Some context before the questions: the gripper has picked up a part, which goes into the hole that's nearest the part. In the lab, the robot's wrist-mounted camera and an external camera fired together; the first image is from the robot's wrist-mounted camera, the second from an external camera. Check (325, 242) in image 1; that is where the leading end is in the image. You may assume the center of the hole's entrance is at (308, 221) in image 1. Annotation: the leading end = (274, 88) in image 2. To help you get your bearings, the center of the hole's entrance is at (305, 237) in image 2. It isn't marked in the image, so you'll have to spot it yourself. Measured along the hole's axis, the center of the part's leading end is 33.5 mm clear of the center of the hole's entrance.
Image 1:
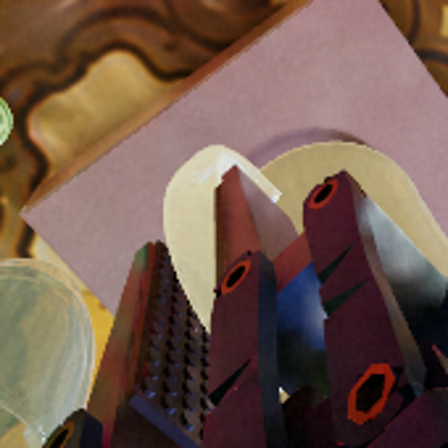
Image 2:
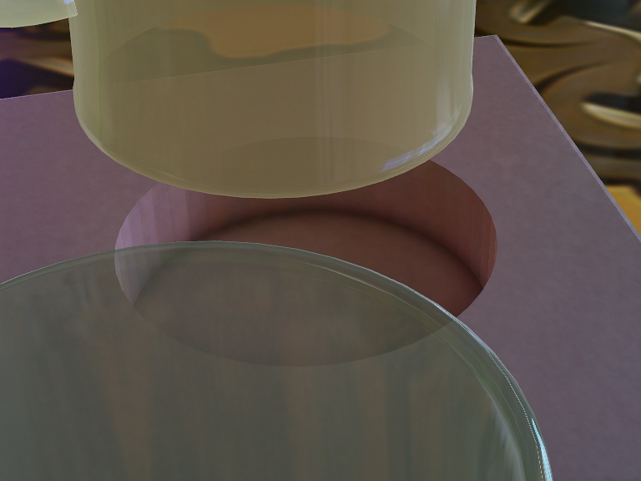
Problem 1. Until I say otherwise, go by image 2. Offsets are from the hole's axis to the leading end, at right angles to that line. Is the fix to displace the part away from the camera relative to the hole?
No

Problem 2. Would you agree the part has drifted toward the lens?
No

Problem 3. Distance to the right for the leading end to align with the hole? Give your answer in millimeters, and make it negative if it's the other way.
5

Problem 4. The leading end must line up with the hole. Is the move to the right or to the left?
Right

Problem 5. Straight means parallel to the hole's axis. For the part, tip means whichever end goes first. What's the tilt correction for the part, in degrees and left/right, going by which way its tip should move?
2.3° right
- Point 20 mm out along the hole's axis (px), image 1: (314, 242)
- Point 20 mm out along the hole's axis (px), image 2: (301, 158)
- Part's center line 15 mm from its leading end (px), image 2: (273, 20)
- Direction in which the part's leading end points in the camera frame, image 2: [-0.01, 0.80, 0.60]
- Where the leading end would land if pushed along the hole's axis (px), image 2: (283, 224)
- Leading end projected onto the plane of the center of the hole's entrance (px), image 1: (313, 205)
